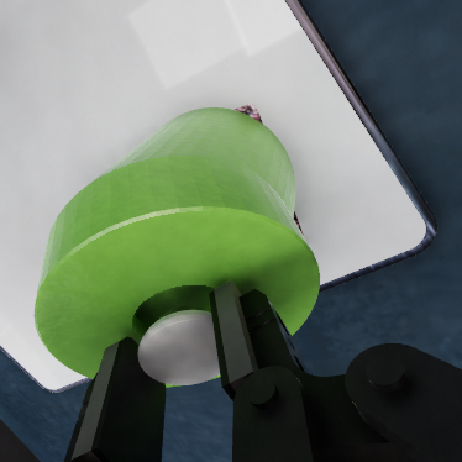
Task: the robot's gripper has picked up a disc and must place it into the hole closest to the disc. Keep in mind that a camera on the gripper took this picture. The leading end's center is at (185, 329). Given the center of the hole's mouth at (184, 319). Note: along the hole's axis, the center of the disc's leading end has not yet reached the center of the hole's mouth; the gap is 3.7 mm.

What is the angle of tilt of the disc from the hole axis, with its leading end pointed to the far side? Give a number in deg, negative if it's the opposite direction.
+9
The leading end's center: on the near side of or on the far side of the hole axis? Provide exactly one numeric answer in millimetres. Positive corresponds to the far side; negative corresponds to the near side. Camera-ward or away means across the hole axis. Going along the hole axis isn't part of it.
0
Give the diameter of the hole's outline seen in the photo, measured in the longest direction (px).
104 px
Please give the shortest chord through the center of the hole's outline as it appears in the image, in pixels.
61 px
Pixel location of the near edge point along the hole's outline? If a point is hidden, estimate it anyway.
(178, 286)
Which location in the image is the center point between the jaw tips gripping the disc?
(186, 351)
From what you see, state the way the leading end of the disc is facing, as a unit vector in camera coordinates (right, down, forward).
[-0.13, -0.51, 0.85]
